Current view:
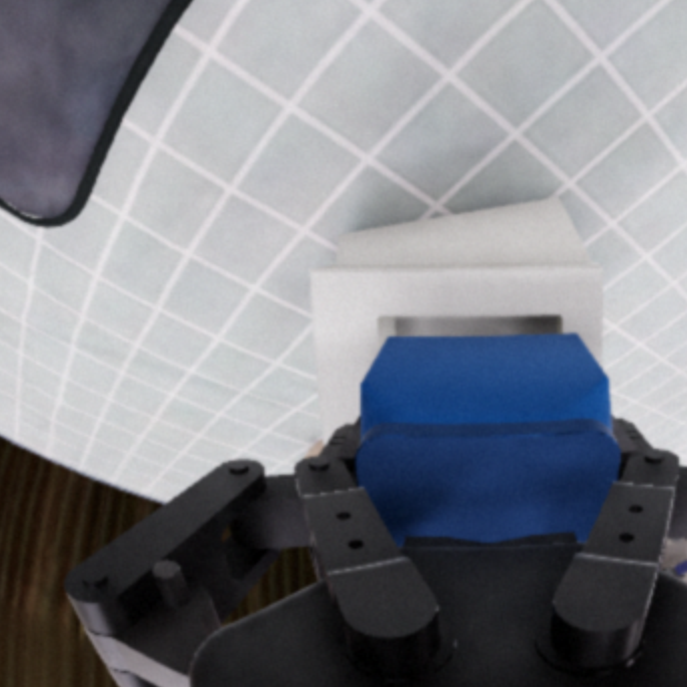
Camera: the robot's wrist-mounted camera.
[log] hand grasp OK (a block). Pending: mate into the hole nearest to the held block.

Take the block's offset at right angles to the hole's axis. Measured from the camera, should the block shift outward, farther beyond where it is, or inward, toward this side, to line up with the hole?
Inward
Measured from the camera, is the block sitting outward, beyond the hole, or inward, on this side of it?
Outward
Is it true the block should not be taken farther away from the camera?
Yes
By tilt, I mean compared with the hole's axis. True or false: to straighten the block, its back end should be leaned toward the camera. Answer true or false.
true
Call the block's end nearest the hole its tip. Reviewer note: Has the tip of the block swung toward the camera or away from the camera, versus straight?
The tip has swung 4° toward the camera.
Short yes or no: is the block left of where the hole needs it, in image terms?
No
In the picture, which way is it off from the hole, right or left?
right
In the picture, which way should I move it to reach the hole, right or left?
left
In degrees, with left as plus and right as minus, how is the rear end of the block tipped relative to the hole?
-6°
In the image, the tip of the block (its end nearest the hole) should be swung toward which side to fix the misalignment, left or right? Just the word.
right
